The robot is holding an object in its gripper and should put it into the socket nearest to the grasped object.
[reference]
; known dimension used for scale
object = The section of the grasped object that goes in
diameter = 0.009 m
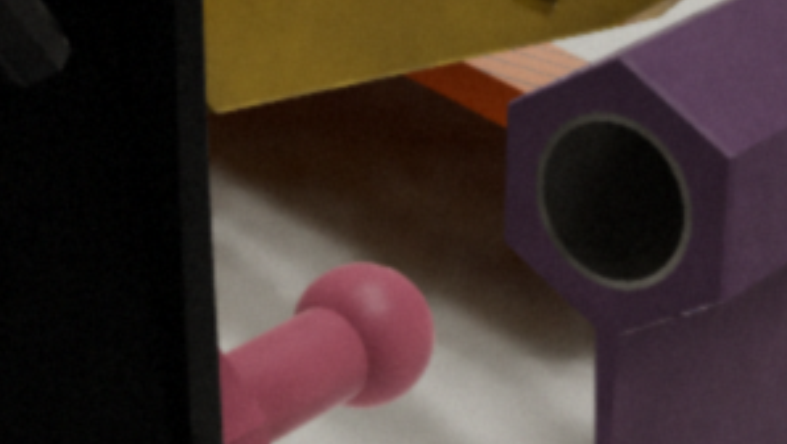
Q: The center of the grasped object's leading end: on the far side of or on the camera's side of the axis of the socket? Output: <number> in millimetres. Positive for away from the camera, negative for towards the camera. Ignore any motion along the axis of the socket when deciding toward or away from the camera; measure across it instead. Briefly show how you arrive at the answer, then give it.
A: Leading end at (405, 311), socket at (612, 202)
Gap along the axis ≈ 20.5 mm
Pushed straight in, it lands at (586, 213)
Its miss has a component of 27.8 px away from the camera
Scale that way ≈ 11.81 px/mm
Offset = 27.8 / 11.81 = 2.4 mm
Answer: 2.4
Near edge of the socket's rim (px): (672, 169)
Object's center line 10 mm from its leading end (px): (306, 366)
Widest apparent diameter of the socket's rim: 167 px
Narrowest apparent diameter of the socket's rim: 133 px
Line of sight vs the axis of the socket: 38°
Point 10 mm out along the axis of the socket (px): (527, 248)
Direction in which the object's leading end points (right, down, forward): [0.63, -0.38, 0.68]
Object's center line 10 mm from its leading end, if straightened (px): (305, 366)
